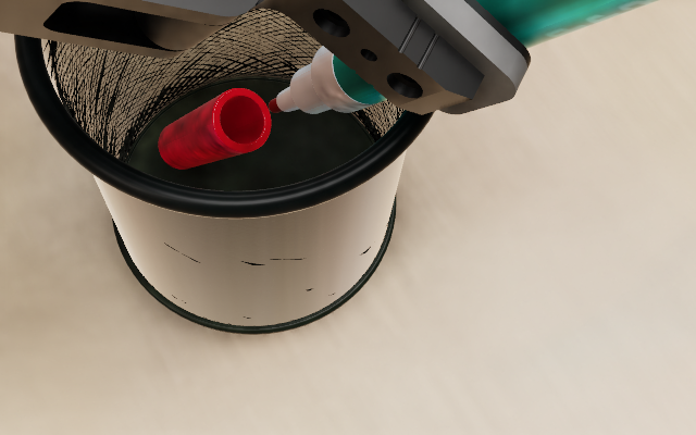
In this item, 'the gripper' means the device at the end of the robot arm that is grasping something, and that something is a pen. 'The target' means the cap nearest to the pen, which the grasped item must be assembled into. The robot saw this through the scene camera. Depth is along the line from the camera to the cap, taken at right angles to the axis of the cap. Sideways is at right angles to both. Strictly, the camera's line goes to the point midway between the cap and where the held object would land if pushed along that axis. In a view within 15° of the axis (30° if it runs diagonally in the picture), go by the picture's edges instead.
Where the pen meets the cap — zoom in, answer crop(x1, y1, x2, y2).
crop(190, 0, 370, 180)
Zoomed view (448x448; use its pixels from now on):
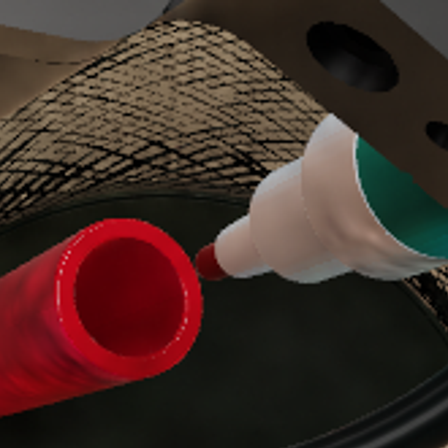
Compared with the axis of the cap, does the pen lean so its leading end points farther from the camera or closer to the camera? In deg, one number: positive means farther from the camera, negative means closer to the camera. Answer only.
1
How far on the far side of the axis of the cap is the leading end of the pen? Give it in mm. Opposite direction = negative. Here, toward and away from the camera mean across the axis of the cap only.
3
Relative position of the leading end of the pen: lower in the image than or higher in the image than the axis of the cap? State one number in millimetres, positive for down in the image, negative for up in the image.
0
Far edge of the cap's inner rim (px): (179, 277)
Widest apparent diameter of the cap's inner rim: 121 px
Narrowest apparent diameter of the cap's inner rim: 106 px
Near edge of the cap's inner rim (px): (80, 318)
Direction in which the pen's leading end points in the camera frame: [-0.51, 0.09, 0.86]
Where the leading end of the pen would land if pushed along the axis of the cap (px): (156, 286)
